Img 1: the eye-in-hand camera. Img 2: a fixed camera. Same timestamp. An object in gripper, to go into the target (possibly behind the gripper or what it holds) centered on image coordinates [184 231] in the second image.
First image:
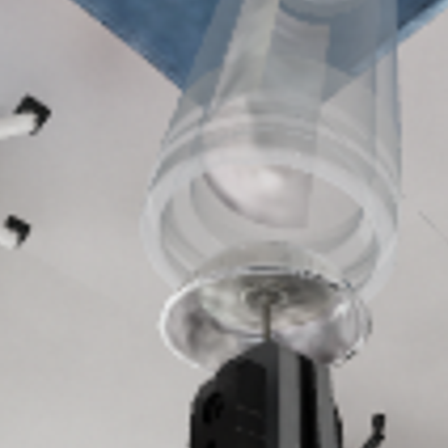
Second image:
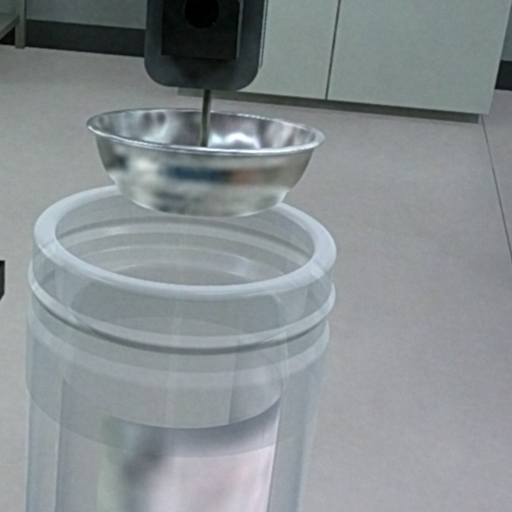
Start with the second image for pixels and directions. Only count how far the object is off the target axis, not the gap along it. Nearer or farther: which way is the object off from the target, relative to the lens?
Farther
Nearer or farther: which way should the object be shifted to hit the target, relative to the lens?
Nearer
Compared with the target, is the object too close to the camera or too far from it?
Too far
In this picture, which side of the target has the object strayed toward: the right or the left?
It has strayed toward the right.
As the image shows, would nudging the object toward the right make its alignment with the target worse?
Yes
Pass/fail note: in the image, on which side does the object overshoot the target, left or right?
Right
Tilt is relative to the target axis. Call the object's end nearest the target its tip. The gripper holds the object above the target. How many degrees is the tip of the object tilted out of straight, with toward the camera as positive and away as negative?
+7°
